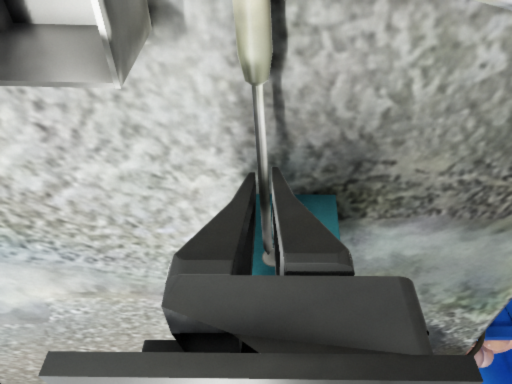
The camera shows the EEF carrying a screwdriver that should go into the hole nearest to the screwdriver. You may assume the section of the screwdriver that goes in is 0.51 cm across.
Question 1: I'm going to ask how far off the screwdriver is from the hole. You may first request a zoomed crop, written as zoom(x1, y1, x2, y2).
zoom(220, 190, 320, 290)
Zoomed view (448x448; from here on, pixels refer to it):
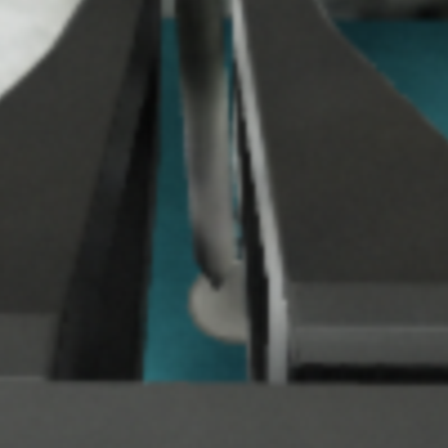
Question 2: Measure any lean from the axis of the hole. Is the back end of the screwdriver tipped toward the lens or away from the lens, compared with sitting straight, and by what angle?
Away from the lens, 15°
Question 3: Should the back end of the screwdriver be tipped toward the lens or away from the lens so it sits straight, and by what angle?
Toward the lens, 15°
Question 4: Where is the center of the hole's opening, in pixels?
(238, 300)
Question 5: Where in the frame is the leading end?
(217, 288)
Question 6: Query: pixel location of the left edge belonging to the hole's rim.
(193, 303)
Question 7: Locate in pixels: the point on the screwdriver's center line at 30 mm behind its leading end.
(202, 74)
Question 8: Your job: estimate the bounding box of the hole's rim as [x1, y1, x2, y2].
[193, 264, 282, 338]
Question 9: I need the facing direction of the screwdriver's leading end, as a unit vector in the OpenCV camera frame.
[0.07, 0.87, 0.50]
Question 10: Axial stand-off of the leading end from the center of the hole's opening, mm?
2.1 mm
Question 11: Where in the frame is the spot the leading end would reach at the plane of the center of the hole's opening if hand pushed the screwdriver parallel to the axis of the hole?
(218, 298)
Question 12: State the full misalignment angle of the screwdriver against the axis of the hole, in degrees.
15°
